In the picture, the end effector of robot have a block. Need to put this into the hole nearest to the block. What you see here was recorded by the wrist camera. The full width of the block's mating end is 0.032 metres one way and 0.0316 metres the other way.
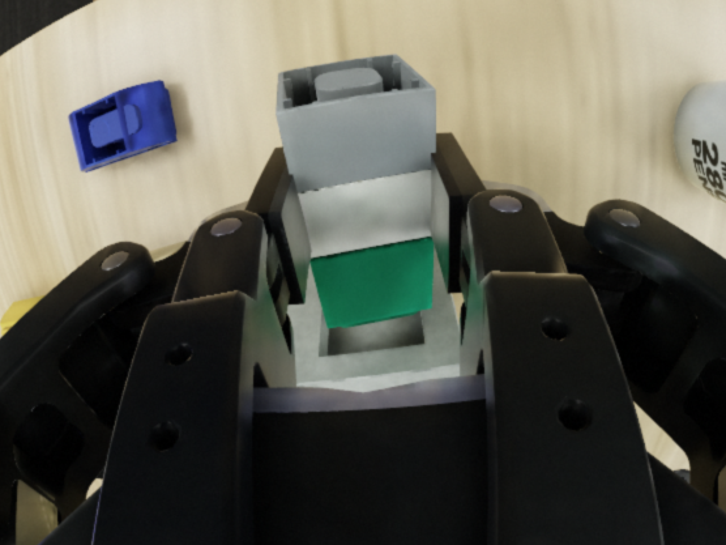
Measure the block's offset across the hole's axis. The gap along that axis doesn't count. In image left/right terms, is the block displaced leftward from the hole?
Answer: No

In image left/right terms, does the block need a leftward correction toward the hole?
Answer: Yes

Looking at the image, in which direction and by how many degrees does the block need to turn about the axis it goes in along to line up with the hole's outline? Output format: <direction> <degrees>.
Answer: clockwise 9

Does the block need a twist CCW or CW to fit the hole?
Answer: It needs a 9° twist CW.

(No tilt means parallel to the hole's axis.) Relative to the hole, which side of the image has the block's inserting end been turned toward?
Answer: Left

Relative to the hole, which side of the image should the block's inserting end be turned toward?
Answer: Right

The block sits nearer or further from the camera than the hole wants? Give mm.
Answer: Nearer, 2.1 mm.

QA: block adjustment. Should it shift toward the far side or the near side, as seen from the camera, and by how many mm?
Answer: Far side, 2.1 mm

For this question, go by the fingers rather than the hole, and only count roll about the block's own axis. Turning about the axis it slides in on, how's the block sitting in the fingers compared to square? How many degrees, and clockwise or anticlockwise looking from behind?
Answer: 9 degrees anticlockwise

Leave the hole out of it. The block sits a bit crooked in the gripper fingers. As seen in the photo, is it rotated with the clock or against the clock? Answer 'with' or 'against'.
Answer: against
